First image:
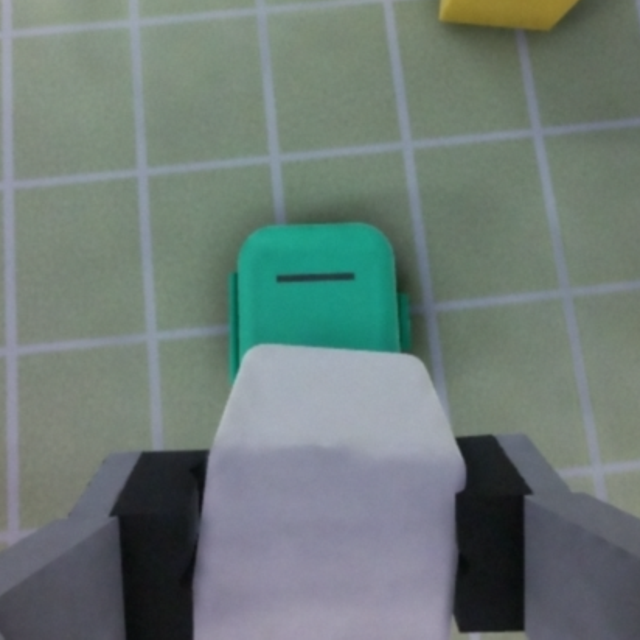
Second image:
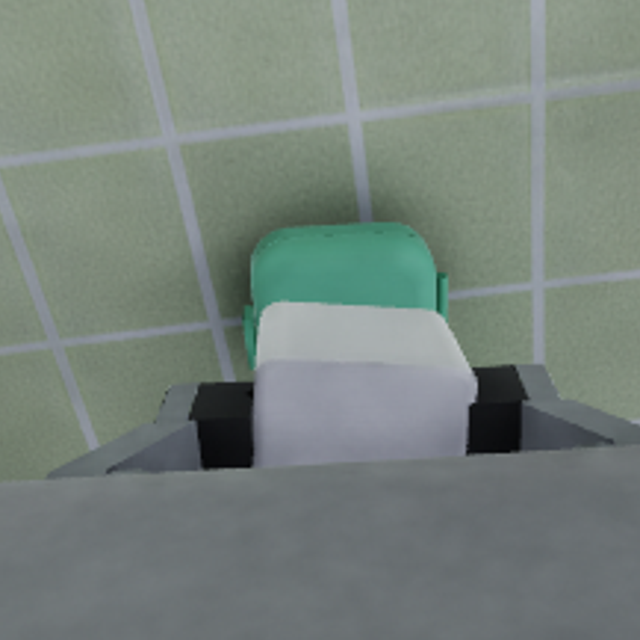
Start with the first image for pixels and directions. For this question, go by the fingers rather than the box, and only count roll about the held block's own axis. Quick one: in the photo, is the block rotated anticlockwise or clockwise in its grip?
It's rotated clockwise in its grip.
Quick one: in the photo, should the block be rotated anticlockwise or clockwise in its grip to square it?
It should be rotated anticlockwise in its grip.
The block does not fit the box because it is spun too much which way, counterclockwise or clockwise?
clockwise
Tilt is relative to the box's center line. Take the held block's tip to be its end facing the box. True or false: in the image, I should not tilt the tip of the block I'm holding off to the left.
True
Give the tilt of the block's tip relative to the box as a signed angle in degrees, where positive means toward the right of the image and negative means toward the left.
-2°
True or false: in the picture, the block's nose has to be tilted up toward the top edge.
False
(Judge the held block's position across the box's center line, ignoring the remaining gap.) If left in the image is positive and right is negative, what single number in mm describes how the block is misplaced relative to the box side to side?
-1.4 mm
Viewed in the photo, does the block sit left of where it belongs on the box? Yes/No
No
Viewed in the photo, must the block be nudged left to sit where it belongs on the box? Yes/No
Yes
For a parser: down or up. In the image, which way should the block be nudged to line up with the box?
up
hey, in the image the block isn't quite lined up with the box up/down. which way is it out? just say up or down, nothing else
down
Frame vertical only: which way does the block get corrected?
Toward the top
